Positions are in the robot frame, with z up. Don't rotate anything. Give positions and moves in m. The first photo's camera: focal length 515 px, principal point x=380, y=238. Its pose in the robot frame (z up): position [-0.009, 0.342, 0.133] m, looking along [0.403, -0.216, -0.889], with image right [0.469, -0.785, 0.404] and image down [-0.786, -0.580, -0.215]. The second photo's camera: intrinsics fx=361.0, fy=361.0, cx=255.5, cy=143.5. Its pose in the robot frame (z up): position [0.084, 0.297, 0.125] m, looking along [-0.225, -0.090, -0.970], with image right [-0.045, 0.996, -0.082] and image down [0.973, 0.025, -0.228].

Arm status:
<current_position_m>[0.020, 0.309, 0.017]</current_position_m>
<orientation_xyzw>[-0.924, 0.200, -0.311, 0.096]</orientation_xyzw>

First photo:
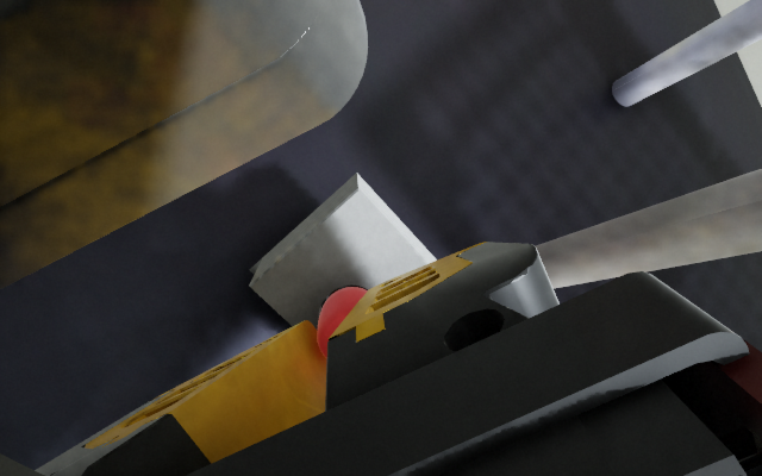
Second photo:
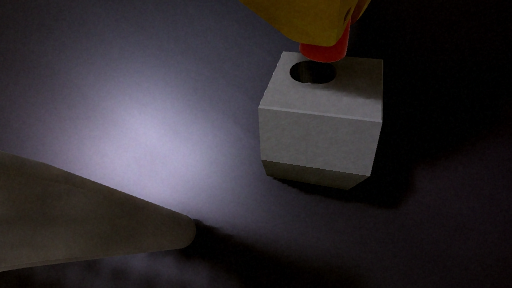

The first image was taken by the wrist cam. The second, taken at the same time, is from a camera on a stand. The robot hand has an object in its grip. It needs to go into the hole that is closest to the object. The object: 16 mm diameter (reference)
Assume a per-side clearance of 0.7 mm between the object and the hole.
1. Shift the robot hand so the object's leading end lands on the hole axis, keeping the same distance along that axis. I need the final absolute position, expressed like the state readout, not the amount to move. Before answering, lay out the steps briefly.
Now at [0.020, 0.309, 0.017]
Move by [-0.003, -0.002, -0.002]
x: 0.020 - 0.003 = 0.017
y: 0.309 - 0.002 = 0.307
z: 0.017 - 0.002 = 0.015
Answer: [0.017, 0.307, 0.015]
